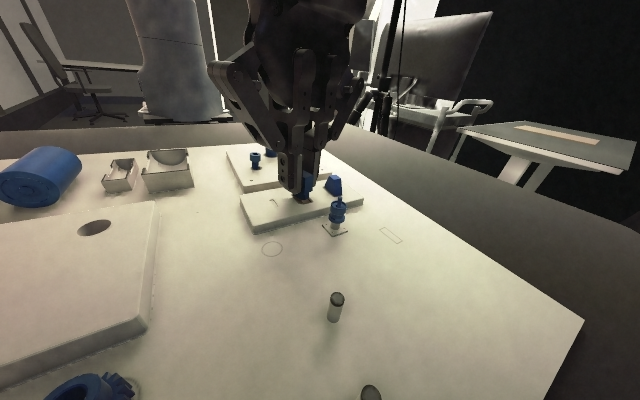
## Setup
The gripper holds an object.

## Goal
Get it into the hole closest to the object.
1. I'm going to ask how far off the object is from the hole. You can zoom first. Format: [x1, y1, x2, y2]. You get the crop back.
[260, 150, 360, 250]
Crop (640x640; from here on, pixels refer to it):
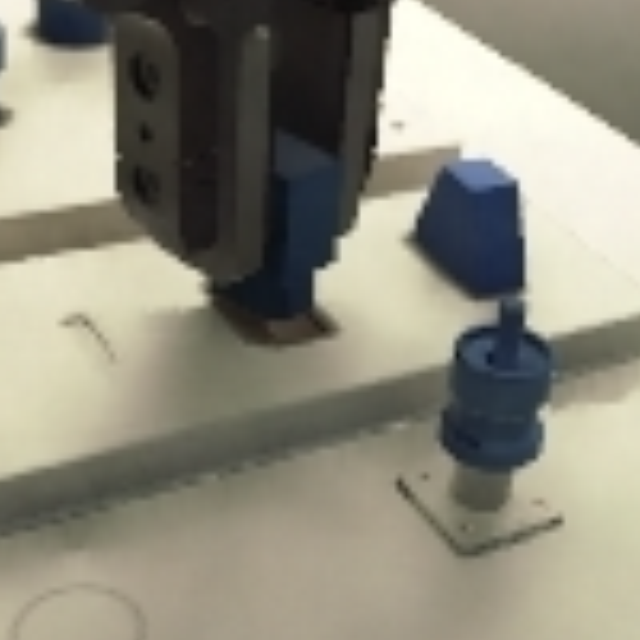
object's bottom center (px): (256, 297)
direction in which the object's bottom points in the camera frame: [-0.09, 0.85, 0.53]
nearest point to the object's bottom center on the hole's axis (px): (265, 301)
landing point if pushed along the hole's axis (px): (256, 300)
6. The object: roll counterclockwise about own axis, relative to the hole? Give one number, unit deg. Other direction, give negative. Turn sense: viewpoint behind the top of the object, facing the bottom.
+22.0
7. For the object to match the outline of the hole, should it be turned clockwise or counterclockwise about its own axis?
clockwise
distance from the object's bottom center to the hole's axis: 1.8 mm
